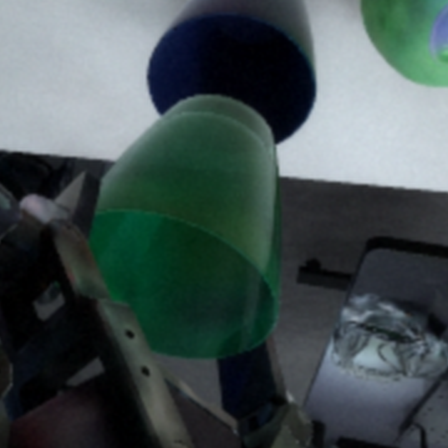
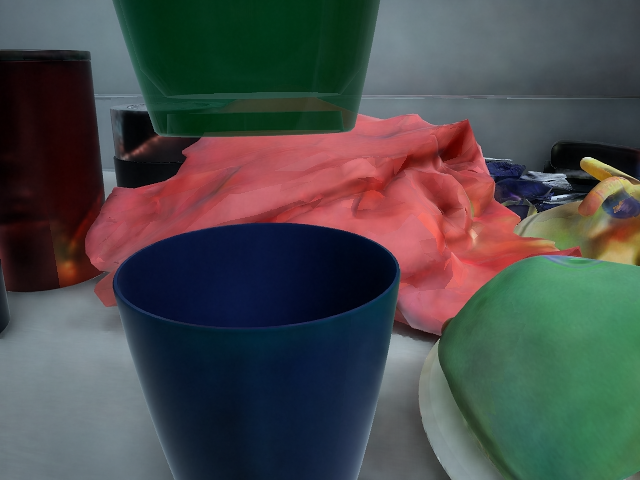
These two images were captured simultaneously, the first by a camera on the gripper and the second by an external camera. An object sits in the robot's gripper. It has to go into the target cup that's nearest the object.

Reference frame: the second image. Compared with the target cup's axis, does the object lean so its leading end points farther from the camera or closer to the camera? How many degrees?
Closer, 5°
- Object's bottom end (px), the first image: [216, 145]
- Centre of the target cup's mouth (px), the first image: [229, 90]
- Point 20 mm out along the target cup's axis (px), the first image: [221, 118]
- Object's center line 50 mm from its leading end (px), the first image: [187, 229]
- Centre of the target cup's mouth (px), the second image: [261, 265]
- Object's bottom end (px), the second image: [257, 133]
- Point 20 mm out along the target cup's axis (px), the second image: [257, 196]
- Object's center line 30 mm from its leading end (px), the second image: [251, 9]
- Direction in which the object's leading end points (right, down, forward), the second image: [0.02, 0.97, 0.23]
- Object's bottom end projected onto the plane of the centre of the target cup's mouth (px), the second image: [263, 265]
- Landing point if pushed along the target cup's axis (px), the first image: [231, 90]
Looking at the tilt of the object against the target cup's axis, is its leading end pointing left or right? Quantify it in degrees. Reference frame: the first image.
Right, 3°
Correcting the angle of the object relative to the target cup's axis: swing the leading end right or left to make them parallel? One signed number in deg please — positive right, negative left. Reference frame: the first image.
-3
